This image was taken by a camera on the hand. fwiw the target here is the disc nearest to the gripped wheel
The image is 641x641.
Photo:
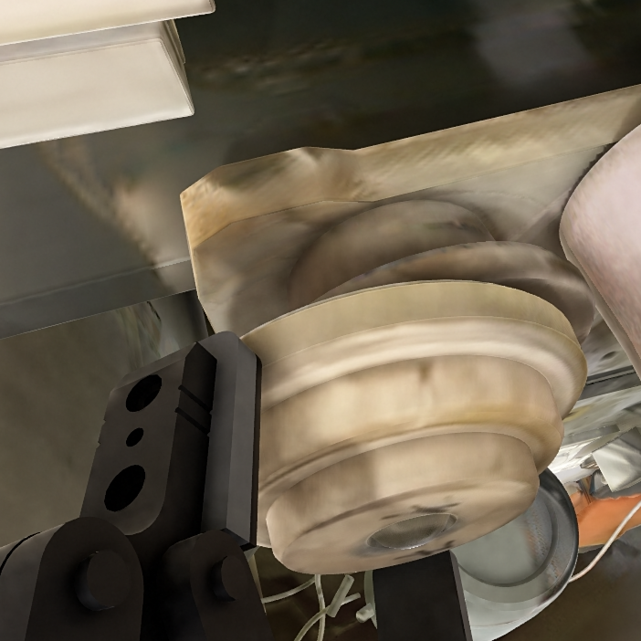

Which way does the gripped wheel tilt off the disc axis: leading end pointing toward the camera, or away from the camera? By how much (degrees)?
Away, 4°
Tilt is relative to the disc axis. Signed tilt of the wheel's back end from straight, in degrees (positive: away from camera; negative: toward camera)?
-4°
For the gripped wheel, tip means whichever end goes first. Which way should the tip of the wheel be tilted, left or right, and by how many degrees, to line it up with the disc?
Left, 3 degrees
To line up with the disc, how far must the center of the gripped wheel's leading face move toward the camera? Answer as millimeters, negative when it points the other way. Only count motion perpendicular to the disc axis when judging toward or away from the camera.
-14
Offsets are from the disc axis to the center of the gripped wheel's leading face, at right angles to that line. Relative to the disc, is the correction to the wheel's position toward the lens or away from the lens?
Away from the lens
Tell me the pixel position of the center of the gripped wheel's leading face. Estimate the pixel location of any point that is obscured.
[379, 401]
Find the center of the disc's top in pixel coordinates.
[428, 385]
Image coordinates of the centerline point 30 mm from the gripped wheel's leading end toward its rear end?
[409, 523]
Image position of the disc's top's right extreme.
[595, 326]
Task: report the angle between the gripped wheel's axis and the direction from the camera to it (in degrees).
65°
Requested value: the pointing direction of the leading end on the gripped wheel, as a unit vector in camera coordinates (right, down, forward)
[-0.24, -0.82, 0.51]
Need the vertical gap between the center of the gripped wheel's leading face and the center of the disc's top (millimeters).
5 mm
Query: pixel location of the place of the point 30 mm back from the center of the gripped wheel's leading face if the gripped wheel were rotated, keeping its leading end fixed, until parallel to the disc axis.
[418, 523]
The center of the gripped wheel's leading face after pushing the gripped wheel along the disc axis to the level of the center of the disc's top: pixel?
[372, 382]
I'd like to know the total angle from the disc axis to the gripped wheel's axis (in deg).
5°
